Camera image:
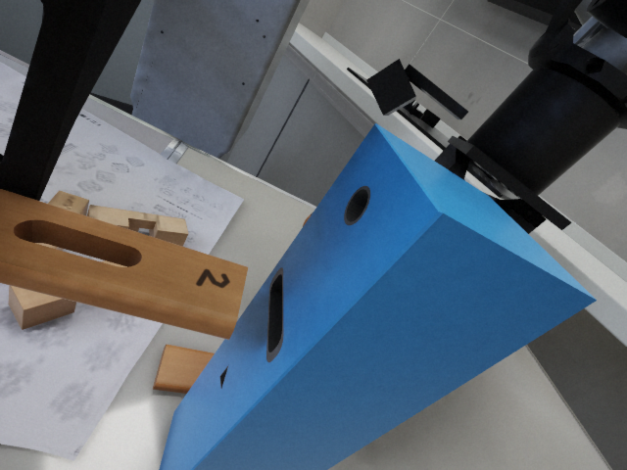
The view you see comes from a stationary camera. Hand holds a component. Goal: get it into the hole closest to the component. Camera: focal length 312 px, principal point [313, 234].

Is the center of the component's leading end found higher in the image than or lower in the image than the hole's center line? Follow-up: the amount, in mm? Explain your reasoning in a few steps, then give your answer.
Leading end at [239, 300], hole at [275, 309]
Gap along the axis ≈ 12.0 mm
Pushed straight in, it lands at [272, 310]
Its miss has a component of 1.4 px down in the image
Scale that way ≈ 3.12 px/mm
Offset = 1.4 / 3.12 = 0.4 mm
So: lower, 0.4 mm
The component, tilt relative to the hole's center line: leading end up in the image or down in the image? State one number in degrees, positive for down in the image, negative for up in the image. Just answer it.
-1
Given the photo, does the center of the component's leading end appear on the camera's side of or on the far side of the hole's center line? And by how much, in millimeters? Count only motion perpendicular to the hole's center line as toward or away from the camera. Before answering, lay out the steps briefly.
Leading end at [239, 300], hole at [275, 309]
Gap along the axis ≈ 12.0 mm
Pushed straight in, it lands at [272, 310]
Its miss has a component of 2.4 px away from the camera
Scale that way ≈ 1.02 px/mm
Offset = 2.4 / 1.02 = 2.4 mm
So: far side, 2.4 mm
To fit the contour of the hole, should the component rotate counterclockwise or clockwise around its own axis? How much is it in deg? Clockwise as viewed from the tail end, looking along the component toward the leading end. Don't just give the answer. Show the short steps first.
Across its leading end, its midline runs from [231, 335] to [245, 271]
Matched to the hole, that would run from [230, 336] to [245, 270]
So it's rolled about 2° counterclockwise
So: clockwise, 2°
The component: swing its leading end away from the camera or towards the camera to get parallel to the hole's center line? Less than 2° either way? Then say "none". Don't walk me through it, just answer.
away
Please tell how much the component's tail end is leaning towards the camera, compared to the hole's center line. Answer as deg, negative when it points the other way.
-7
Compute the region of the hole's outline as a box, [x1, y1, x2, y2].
[268, 274, 282, 351]
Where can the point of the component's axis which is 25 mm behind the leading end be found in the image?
[158, 276]
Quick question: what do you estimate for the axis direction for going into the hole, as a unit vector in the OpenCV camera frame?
[0.85, 0.37, 0.37]
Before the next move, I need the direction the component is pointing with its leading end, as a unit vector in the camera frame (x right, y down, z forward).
[0.91, 0.33, 0.26]
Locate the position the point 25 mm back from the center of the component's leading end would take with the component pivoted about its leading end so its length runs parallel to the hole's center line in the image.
[158, 274]
